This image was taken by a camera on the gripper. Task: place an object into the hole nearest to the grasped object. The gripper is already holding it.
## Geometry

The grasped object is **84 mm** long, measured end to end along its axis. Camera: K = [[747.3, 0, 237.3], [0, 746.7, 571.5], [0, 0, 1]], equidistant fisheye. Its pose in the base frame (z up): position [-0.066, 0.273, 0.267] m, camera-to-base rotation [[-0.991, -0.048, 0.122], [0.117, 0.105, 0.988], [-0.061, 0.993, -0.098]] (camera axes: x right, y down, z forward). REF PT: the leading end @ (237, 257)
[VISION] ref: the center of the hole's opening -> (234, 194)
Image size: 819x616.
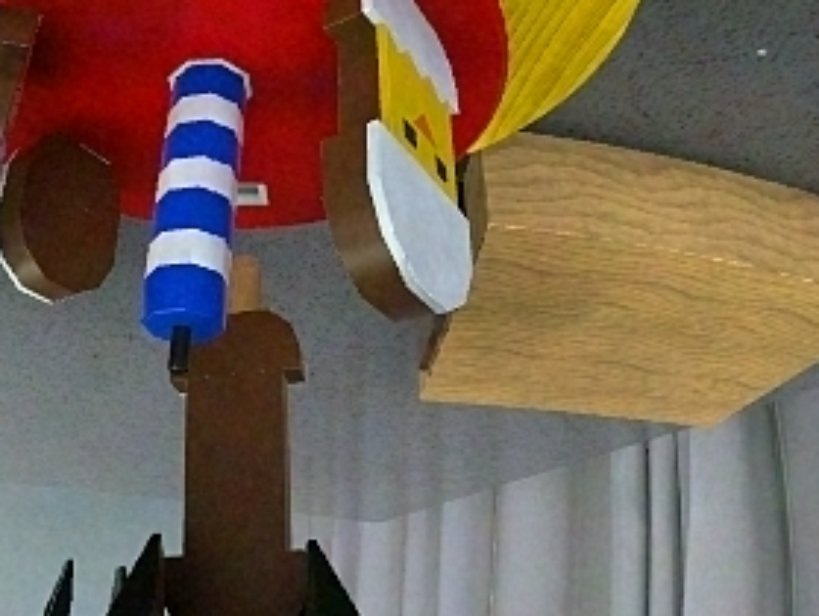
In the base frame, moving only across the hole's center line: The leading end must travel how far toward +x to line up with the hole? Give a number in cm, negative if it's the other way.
0.13
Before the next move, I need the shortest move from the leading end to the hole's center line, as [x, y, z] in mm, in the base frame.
[1.3, -2.5, 0.0]
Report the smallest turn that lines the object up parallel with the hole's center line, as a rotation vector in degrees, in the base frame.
[-4, 4, 0]
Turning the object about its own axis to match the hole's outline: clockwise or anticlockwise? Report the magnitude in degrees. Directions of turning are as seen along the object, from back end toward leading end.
Can't tell exactly from this view: probably between 33 degrees clockwise and 2 degrees clockwise. I'd look again from closer, or from another side.
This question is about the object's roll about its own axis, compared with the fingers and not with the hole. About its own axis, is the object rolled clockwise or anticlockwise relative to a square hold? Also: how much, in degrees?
Can't tell exactly from this view: somewhere between 5 degrees clockwise and 26 degrees anticlockwise. I'd look again from closer, or from another side.
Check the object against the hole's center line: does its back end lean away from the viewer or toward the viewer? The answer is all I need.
Toward
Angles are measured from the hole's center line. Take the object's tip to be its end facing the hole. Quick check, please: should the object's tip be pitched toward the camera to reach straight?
Yes
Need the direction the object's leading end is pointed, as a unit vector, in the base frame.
[0.07, 0.07, -0.99]
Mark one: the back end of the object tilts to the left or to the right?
right
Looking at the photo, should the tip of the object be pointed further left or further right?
It should be pointed further right.
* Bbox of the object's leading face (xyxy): [218, 253, 257, 262]
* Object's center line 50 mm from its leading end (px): (238, 479)
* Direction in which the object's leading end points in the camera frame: [0.00, -0.98, 0.18]
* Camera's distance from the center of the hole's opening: 16.9 cm
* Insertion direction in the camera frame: [0.06, -0.99, 0.10]
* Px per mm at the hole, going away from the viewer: 2.5
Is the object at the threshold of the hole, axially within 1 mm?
No
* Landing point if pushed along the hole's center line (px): (242, 200)
